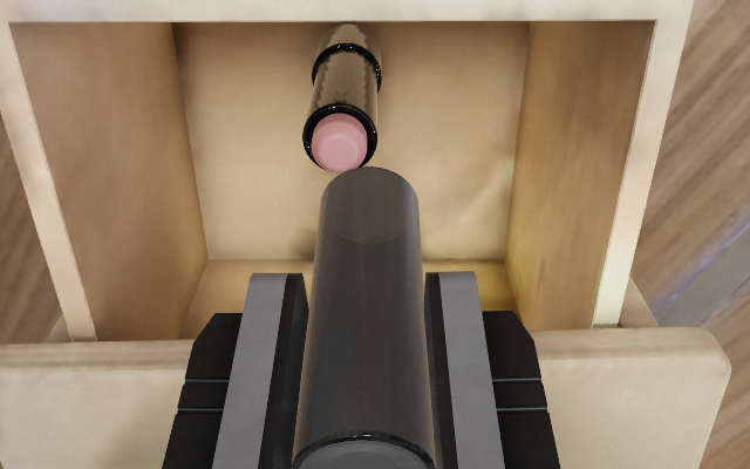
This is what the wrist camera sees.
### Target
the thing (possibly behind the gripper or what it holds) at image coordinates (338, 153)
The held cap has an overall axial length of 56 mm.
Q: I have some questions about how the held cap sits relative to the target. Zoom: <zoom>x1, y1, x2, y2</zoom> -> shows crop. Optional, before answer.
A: <zoom>180, 90, 480, 390</zoom>
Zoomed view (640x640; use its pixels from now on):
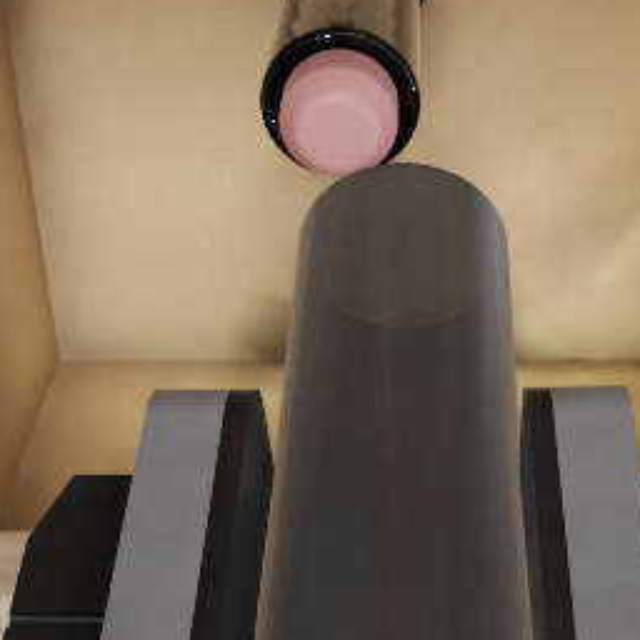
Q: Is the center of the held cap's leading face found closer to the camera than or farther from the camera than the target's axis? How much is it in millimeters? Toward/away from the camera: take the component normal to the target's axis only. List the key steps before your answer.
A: Leading end at (403, 249), target at (337, 135)
Gap along the axis ≈ 13.7 mm
Pushed straight on, it lands at (403, 180)
Its miss has a component of 42.0 px farther from the camera
Scale that way ≈ 9.4 px/mm
Offset = 42.0 / 9.4 = 4.5 mm
=> farther, 4.5 mm
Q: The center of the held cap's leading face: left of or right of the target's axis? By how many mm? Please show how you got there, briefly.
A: Leading end at (403, 249), target at (337, 135)
Gap along the axis ≈ 13.7 mm
Pushed straight on, it lands at (403, 180)
Its miss has a component of 67.7 px right
Scale that way ≈ 10.4 px/mm
Offset = 67.7 / 10.4 = 6.5 mm
=> right, 6.5 mm
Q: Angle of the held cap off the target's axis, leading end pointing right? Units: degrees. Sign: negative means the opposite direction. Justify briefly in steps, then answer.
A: Leading end at (403, 249)
30 mm back along its center line: (397, 497)
If it were straight, that would be at (403, 458)
The difference has a component of 4.0 px left
At about 13.93 px/mm, that's 4.0 / 13.93 = 0.3 mm
Its rear end leans asin(0.3 / 30) = 1° that way, so its leading end points right
=> 1
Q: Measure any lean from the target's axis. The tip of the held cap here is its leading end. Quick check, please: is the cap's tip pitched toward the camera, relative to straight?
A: Yes
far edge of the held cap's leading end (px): (398, 329)
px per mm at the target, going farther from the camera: 9.6
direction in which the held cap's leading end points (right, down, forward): [0.01, -0.63, 0.78]
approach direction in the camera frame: [-0.01, -0.53, 0.85]
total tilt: 7°
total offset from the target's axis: 7.9 mm
